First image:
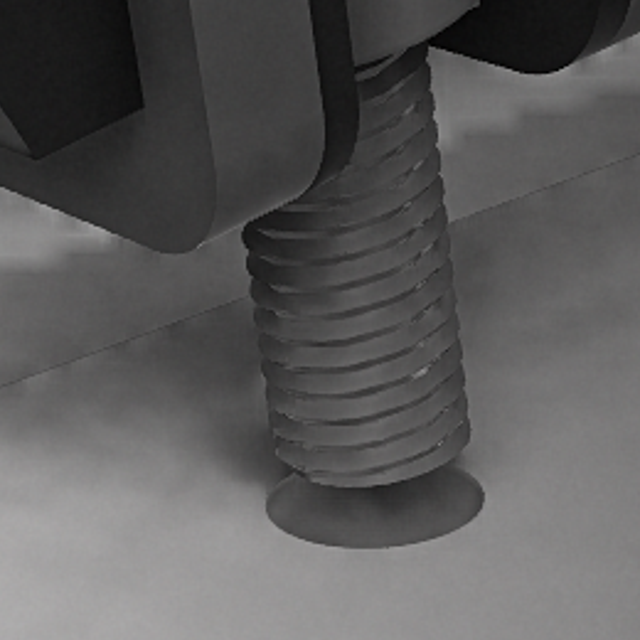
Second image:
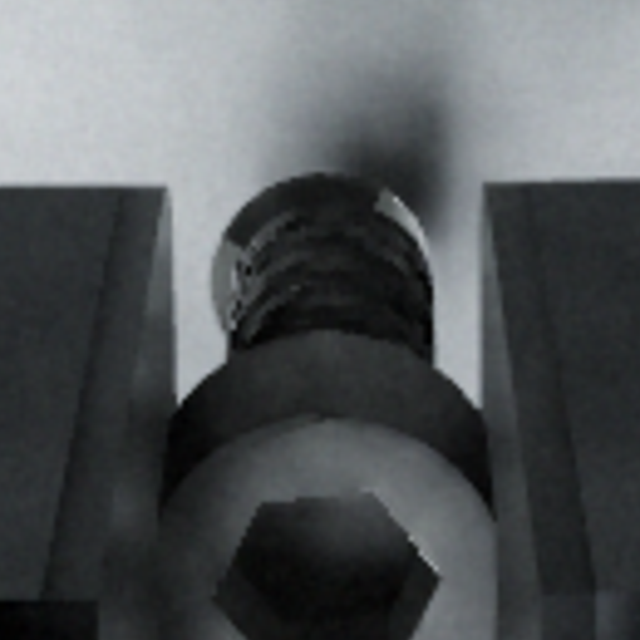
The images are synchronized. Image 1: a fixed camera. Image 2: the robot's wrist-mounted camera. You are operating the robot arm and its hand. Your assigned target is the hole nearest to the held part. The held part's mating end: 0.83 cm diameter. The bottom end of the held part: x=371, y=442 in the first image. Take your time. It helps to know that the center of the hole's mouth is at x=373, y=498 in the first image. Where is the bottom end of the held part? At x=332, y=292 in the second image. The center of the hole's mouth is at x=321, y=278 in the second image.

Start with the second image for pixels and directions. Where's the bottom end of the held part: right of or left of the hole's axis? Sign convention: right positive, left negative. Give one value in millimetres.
0.3
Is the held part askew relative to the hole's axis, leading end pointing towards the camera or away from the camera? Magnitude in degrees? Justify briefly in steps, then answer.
Leading end at x=332, y=292
20 mm back along its center line: x=327, y=491
If it were straight, that would be at x=392, y=501
The difference has a component of 27.0 px towards the camera
At about 25.13 px/mm, that's 27.0 / 25.13 = 1.1 mm
Its rear end leans asin(1.1 / 20) = 3° that way, so its leading end points away from the camera
Final answer: away, 3°
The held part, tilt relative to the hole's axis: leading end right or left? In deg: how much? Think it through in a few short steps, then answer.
Leading end at x=332, y=292
20 mm back along its center line: x=327, y=491
If it were straight, that would be at x=392, y=501
The difference has a component of 60.1 px left
At about 27.47 px/mm, that's 60.1 / 27.47 = 2.2 mm
Its rear end leans asin(2.2 / 20) = 6° that way, so its leading end points right
Final answer: right, 6°
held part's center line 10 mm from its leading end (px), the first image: x=344, y=240
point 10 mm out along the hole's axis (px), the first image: x=374, y=290
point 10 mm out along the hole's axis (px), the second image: x=348, y=374
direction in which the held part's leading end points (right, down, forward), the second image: [-0.01, -0.21, 0.98]
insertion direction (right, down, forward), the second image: [-0.13, -0.23, 0.97]
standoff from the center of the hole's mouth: 2.5 mm
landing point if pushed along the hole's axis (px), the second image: x=325, y=268
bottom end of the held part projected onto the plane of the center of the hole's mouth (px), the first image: x=371, y=493
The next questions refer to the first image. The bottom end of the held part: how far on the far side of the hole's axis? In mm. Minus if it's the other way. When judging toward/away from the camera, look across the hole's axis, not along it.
0.4
